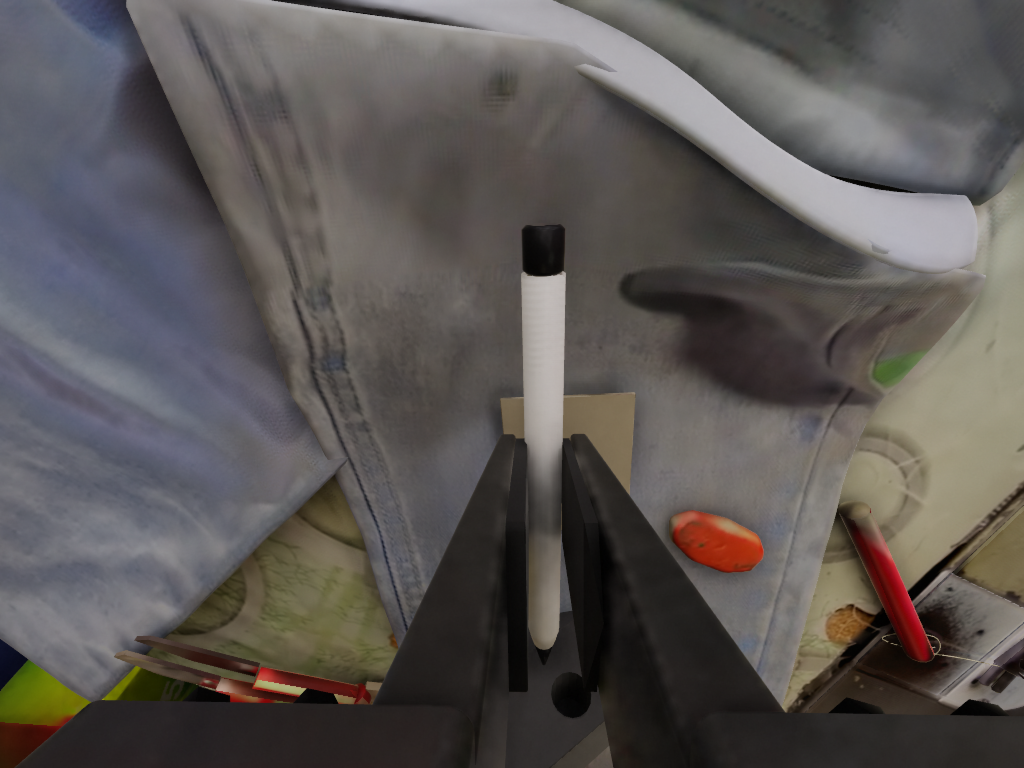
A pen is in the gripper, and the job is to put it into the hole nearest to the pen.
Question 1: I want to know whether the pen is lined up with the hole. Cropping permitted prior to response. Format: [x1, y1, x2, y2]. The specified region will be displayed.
[460, 580, 620, 740]
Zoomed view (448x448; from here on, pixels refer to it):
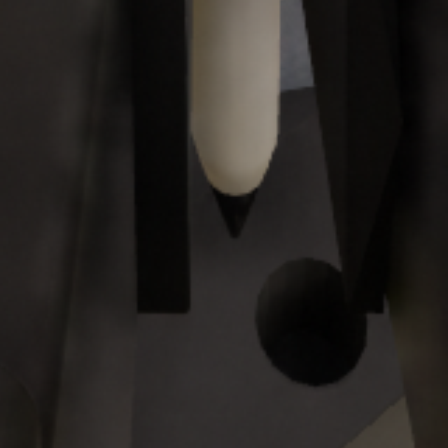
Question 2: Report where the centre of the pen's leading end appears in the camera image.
[234, 238]
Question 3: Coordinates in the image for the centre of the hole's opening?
[311, 319]
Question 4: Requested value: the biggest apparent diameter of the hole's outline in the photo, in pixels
131 px
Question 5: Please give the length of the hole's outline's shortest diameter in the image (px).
110 px
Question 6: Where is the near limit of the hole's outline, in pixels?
[309, 386]
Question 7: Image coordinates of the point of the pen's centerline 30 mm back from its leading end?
[234, 50]
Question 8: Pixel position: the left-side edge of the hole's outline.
[254, 312]
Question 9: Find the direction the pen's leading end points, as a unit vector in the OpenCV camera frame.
[0.03, 0.92, 0.39]
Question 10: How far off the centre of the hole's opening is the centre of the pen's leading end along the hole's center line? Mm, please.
3.9 mm
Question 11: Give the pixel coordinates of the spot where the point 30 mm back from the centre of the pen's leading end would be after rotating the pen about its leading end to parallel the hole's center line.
[234, 113]
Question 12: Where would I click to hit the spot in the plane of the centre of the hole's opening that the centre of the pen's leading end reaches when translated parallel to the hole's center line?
[234, 252]
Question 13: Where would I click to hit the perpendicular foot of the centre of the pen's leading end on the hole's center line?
[312, 306]
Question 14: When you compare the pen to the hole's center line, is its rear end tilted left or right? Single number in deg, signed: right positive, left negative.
-1
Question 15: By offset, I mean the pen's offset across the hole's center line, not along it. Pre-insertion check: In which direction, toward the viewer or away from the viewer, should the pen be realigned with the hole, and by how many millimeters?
Toward the viewer, 5.9 mm
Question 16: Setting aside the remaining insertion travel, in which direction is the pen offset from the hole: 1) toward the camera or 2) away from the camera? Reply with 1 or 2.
2
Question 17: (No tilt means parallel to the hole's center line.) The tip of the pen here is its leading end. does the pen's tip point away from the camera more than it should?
no
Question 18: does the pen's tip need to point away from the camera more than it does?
yes
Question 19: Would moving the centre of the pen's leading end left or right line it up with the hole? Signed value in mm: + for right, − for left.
9.1
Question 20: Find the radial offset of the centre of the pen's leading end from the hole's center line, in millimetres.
10.9 mm
